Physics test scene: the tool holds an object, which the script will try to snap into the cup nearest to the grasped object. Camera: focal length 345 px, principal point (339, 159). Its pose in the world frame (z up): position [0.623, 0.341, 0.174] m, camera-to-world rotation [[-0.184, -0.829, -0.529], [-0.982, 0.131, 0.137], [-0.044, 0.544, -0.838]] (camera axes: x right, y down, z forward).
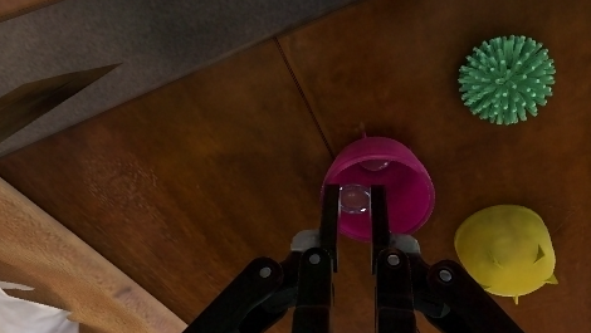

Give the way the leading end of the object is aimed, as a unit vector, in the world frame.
[0.09, 0.00, -1.00]

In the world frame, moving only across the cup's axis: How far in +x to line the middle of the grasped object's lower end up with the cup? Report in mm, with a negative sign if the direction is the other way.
-9.0

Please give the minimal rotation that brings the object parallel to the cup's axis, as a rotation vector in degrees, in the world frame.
[0, 5, 0]

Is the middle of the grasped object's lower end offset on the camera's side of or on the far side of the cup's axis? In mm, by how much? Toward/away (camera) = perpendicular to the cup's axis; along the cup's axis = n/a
camera's side, 7.6 mm

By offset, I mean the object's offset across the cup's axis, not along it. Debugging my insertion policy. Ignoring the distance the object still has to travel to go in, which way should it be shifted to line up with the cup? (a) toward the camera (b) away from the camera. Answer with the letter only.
b

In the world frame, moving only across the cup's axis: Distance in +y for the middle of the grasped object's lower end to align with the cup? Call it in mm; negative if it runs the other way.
-10.6

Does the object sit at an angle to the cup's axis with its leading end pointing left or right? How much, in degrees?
0°

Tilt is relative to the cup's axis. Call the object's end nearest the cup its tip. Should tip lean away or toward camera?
away

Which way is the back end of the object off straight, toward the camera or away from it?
Away from the camera, by 5°.

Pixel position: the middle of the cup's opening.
(377, 203)

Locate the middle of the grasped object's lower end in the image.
(354, 194)

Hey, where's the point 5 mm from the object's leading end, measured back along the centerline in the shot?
(354, 202)

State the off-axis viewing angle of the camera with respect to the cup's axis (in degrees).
40°

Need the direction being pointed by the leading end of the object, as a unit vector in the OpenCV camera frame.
[0.03, -0.62, 0.78]

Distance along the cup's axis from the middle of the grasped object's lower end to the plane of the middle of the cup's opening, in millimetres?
2.1 mm

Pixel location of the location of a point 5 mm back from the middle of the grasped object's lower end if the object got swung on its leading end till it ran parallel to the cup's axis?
(353, 201)

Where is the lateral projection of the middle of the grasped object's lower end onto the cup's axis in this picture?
(377, 206)

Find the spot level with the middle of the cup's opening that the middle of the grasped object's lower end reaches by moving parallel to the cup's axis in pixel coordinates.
(354, 192)
